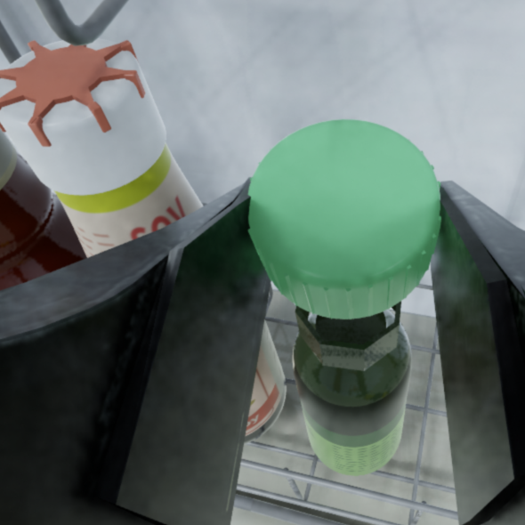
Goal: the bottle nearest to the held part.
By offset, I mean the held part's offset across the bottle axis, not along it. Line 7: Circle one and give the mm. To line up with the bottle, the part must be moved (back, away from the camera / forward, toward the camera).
Back, away from the camera, 8.1 mm
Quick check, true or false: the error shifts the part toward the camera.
True
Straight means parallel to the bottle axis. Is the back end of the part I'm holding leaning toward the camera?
Yes.
